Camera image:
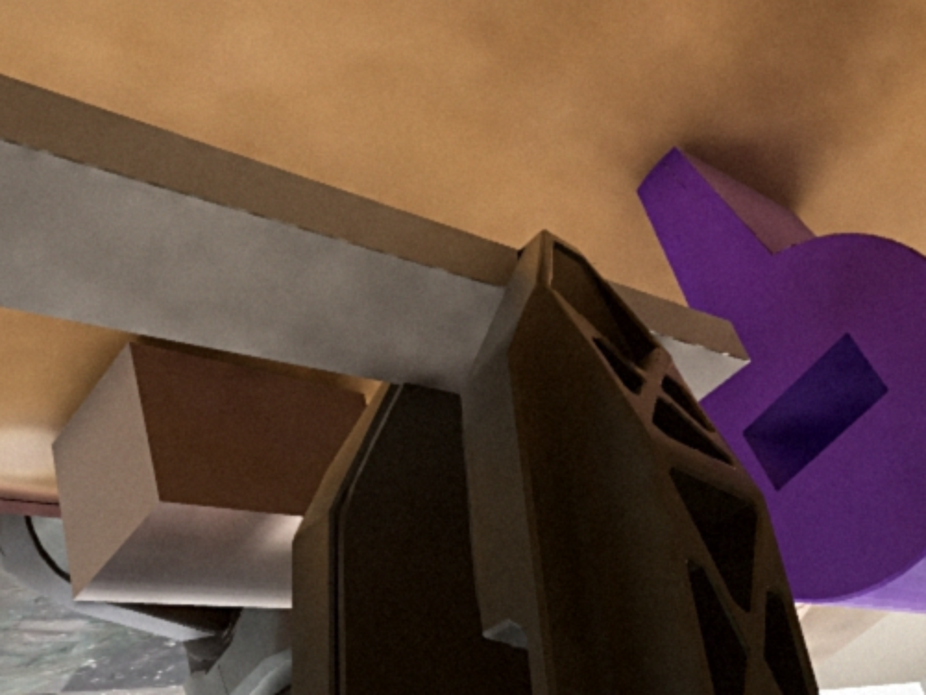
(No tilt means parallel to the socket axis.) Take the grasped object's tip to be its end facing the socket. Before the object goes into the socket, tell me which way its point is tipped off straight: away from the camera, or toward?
Away
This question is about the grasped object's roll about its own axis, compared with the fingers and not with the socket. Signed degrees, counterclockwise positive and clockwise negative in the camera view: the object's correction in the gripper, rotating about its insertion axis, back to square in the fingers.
-1.7°
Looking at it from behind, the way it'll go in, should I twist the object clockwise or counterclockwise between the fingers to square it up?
clockwise
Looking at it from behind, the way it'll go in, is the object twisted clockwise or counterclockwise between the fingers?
counterclockwise
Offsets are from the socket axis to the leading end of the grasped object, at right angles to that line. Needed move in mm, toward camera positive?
8.3 mm
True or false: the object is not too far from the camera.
False
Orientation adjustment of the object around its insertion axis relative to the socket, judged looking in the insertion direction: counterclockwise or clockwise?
counterclockwise
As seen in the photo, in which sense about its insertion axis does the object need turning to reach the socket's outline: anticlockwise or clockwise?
anticlockwise
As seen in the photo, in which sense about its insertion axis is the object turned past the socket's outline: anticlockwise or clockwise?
clockwise
